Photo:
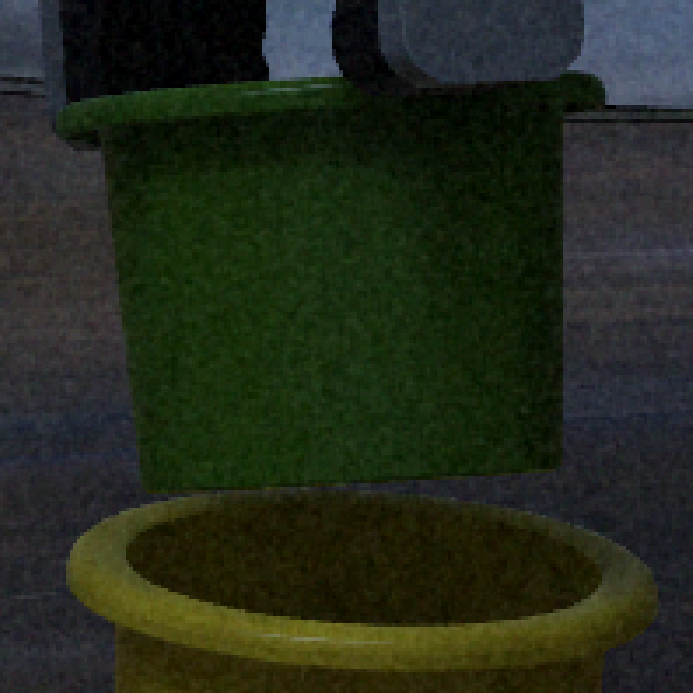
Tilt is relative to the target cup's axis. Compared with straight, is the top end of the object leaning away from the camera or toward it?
Away
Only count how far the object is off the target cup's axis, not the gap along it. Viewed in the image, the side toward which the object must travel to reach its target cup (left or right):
Right
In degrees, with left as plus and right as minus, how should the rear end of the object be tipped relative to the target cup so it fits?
-6°
